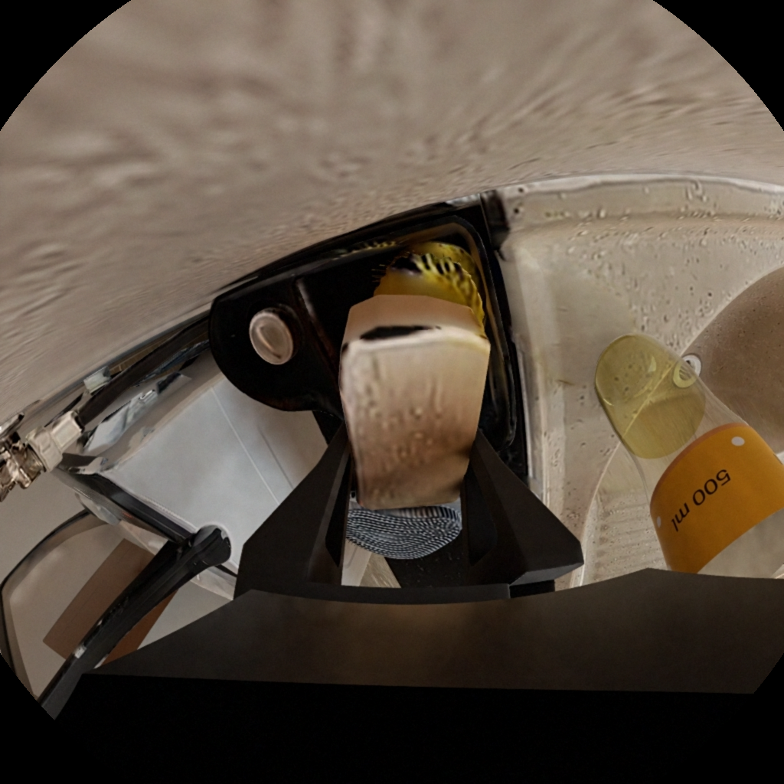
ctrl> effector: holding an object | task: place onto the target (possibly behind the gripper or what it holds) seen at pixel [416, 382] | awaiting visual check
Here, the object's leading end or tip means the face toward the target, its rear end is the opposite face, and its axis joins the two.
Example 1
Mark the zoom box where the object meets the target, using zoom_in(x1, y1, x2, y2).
zoom_in(190, 120, 640, 570)
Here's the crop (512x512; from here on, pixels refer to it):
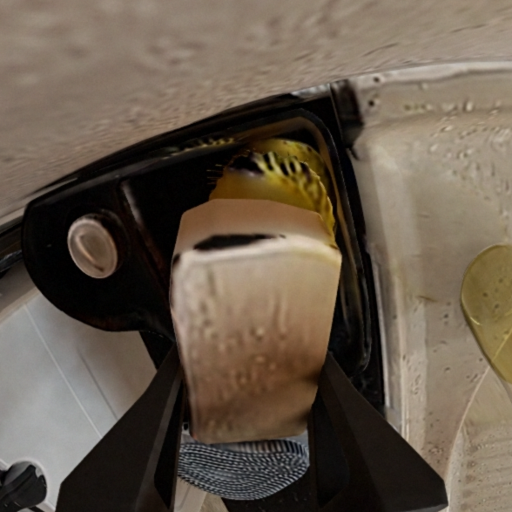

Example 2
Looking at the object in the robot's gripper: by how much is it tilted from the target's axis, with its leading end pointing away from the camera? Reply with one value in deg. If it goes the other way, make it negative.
-4

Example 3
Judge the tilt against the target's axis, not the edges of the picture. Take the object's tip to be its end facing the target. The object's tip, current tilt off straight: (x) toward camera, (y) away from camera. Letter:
x

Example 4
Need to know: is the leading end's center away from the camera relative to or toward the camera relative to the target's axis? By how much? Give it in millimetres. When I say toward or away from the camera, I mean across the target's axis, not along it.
toward, 5.1 mm

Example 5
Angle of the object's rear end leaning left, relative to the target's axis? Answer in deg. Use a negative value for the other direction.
-16

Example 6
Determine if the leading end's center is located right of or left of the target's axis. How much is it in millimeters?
left, 2.0 mm

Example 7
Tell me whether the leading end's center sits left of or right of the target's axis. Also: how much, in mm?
left, 2.0 mm
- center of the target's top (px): (258, 299)
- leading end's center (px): (247, 311)
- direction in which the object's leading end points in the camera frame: [0.02, -0.62, 0.78]
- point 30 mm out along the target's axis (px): (242, 336)
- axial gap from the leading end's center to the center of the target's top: 20.7 mm
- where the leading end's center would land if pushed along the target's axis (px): (257, 287)
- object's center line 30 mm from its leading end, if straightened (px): (226, 358)
